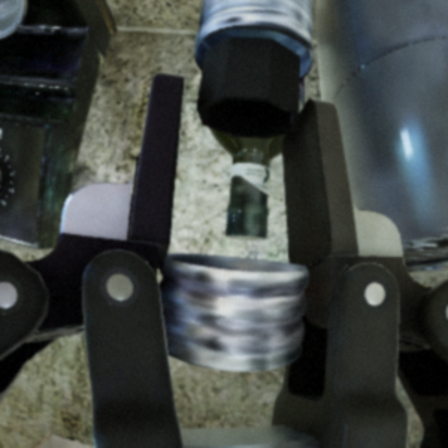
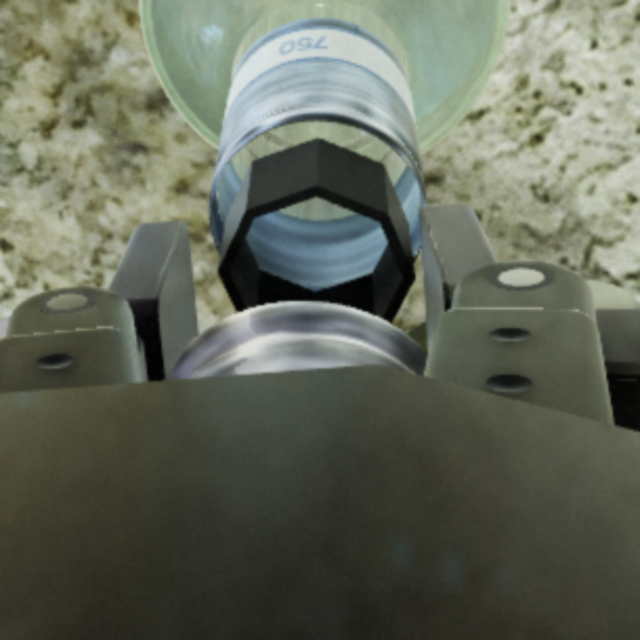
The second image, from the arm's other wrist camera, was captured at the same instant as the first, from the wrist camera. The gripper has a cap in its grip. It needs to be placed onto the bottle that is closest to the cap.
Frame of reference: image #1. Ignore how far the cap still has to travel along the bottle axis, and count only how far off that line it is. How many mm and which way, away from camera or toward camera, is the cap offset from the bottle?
1.9 mm toward the camera.
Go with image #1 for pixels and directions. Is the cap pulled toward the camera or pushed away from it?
pulled
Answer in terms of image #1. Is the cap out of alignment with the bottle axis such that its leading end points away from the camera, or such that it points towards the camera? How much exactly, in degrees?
towards, 8 degrees
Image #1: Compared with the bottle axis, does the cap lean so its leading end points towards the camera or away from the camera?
towards
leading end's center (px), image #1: (235, 262)
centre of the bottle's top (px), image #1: (248, 119)
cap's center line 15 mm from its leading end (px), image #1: (228, 333)
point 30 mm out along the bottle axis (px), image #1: (237, 253)
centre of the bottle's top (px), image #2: (315, 274)
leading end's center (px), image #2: (304, 412)
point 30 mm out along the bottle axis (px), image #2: (313, 415)
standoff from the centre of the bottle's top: 32.1 mm
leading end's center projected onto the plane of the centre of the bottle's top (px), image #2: (308, 262)
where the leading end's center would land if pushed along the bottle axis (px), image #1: (247, 116)
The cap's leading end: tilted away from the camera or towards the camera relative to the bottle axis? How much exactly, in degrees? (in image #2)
towards, 8 degrees
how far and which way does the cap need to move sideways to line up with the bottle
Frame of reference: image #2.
0.9 mm right
